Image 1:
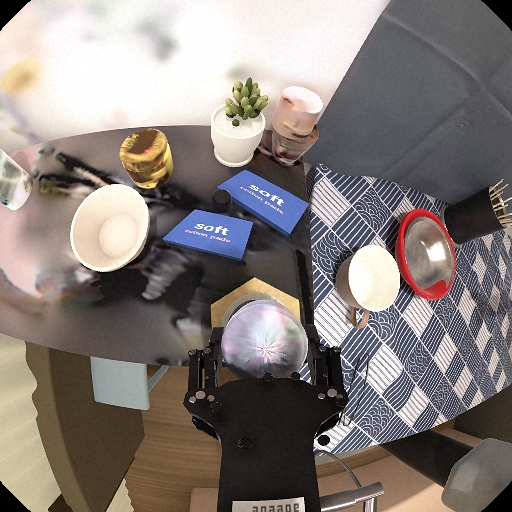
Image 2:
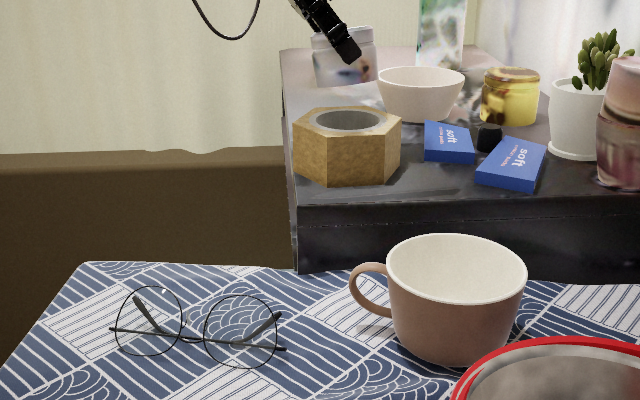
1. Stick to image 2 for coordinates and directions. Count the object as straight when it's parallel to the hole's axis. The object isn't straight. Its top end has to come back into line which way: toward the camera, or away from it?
toward
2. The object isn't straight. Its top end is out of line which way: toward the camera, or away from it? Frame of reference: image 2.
away
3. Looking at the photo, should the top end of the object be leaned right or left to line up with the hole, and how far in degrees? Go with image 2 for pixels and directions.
Right, 8°
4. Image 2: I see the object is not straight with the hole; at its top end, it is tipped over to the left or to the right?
It is tipped to the left.
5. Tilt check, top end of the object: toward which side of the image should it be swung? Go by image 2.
Right
